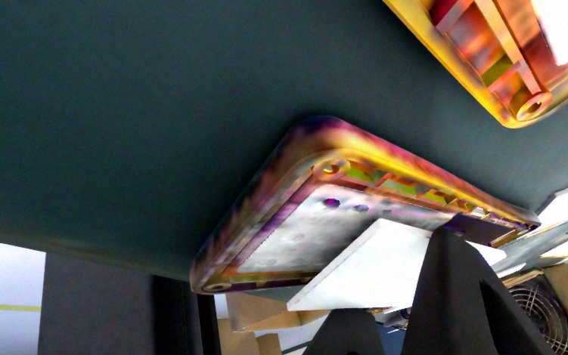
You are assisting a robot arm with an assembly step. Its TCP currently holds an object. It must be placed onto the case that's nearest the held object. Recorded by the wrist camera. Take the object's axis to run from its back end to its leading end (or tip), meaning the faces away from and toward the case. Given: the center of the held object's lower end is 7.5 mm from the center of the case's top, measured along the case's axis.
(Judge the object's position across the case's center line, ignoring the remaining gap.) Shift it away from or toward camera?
Away
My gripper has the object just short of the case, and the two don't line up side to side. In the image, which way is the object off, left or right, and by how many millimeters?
Left, 8.1 mm
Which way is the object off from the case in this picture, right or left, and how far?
Left, 8.1 mm
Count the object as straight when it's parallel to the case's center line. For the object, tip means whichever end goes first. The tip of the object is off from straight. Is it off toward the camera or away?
away
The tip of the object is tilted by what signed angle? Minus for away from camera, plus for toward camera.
-9°
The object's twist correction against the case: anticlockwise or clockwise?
The twist correction is clockwise.
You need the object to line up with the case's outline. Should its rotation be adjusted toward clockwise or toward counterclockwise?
It should be adjusted toward clockwise.
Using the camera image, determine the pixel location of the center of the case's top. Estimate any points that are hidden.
(423, 249)
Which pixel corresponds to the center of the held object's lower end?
(406, 274)
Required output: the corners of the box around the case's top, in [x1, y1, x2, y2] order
[180, 130, 544, 299]
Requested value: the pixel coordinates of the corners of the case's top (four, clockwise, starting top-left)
(311, 130), (544, 224), (445, 273), (180, 299)
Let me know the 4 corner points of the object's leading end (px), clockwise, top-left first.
(285, 303), (379, 216), (504, 250), (418, 300)
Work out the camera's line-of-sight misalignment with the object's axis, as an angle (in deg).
70
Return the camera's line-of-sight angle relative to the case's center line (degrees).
75
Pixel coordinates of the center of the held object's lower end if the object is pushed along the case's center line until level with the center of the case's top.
(397, 252)
